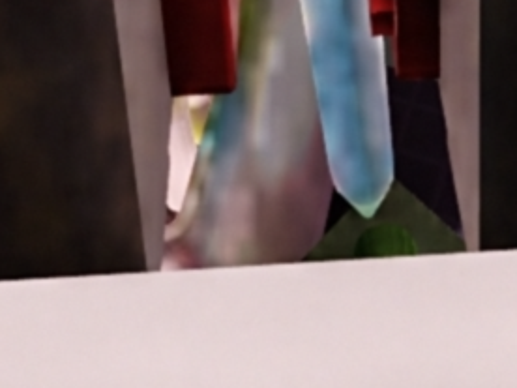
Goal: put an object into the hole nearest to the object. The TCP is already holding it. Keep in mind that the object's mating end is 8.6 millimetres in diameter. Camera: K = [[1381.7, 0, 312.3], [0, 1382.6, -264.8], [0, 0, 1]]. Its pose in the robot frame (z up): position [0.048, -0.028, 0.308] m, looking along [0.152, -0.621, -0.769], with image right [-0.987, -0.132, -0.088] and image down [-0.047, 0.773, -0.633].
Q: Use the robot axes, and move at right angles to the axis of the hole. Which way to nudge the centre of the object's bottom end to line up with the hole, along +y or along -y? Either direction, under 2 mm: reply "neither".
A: +y
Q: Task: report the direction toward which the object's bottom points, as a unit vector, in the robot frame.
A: [0.00, 0.02, -1.00]
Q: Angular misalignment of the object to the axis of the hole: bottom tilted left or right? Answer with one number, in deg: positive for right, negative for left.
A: -0.5
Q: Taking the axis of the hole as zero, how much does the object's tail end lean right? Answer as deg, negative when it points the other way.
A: +0.5
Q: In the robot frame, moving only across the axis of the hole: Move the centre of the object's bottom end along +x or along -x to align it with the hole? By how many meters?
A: 0.0027 m -x
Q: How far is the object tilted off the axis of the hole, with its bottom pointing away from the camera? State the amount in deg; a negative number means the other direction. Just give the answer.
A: -1.1
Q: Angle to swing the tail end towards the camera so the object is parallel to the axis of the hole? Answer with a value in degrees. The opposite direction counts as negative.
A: +1.1
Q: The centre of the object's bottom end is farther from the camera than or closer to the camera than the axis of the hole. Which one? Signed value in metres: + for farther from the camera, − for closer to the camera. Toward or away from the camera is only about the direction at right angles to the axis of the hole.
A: +0.0042
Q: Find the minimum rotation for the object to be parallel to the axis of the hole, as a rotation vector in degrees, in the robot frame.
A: [-1, 0, 0]
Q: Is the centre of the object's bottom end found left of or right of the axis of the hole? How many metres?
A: 0.0017 m left
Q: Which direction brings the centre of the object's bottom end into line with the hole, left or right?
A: Right
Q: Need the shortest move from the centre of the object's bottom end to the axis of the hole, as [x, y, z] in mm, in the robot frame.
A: [-2.7, 3.6, 0.0]
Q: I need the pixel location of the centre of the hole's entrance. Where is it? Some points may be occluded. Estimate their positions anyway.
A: (385, 255)
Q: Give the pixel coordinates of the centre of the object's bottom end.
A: (367, 212)
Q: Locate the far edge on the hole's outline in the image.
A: (380, 223)
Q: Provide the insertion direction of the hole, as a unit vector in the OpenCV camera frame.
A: [0.09, 0.63, 0.77]
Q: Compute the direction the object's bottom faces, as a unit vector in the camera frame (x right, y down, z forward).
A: [0.08, 0.65, 0.76]
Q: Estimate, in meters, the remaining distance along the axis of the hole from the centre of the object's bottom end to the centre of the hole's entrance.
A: 0.0071 m
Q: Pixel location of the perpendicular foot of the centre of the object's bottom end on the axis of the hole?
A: (383, 239)
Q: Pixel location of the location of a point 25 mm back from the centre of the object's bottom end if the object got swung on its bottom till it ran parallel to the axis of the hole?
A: (357, 143)
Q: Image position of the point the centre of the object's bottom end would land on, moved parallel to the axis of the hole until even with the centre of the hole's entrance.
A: (370, 229)
